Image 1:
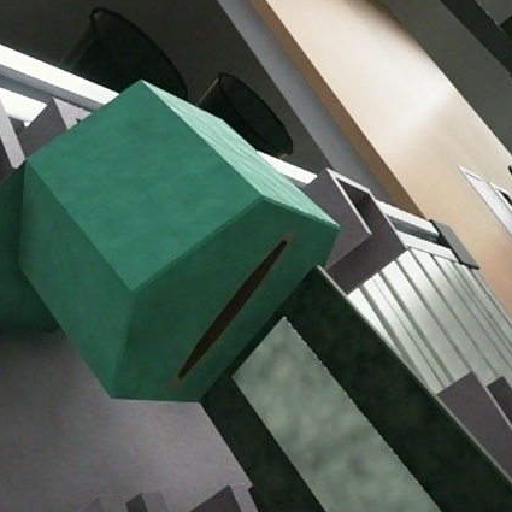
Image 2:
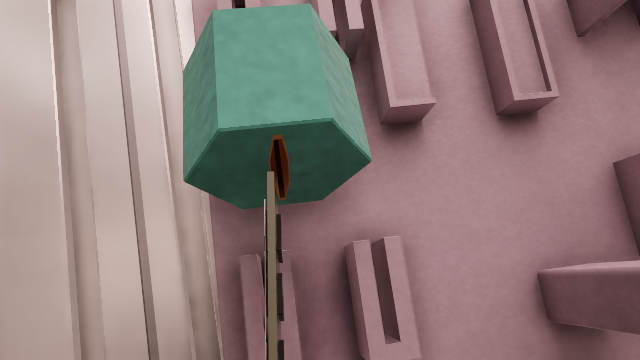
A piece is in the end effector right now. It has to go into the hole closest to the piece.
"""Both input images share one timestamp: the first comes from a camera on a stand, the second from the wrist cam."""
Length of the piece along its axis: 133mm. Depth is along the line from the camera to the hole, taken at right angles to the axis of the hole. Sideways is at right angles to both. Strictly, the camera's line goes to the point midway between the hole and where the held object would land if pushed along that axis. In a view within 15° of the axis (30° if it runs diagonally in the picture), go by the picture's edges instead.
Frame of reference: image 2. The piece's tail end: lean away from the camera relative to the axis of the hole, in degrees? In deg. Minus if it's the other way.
2.3
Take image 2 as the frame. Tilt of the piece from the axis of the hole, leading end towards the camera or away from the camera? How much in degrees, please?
Towards, 2.3 degrees
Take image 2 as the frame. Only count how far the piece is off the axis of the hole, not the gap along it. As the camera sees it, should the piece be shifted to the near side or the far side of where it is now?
the far side
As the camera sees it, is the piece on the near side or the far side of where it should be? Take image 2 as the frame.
the near side
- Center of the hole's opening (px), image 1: (229, 312)
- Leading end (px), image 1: (257, 335)
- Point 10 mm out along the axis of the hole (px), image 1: (264, 351)
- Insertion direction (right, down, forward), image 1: [-0.54, -0.61, 0.58]
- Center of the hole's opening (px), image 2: (280, 172)
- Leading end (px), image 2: (273, 198)
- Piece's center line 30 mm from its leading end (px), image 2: (275, 322)
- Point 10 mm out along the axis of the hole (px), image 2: (284, 206)
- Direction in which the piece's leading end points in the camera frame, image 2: [-0.06, -0.91, 0.42]
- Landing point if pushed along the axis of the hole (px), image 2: (270, 169)
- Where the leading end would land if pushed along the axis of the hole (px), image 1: (227, 302)
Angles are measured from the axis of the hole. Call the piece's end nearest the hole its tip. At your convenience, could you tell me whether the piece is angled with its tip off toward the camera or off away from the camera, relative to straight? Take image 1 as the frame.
Away
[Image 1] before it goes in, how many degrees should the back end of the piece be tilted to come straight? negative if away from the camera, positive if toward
-3.7°
